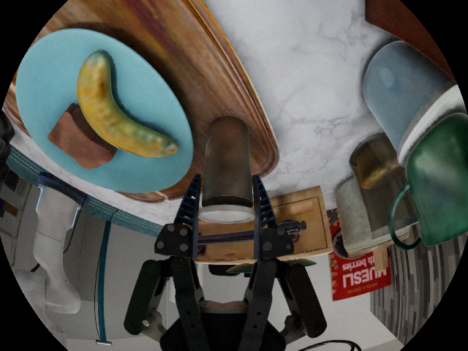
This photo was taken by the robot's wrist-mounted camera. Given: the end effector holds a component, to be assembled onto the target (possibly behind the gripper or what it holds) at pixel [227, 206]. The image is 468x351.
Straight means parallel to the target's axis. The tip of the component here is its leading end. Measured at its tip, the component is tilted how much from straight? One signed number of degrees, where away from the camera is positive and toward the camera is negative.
-5°
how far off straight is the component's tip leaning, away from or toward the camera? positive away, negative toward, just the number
-5°
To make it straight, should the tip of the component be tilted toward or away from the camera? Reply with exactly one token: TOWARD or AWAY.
AWAY
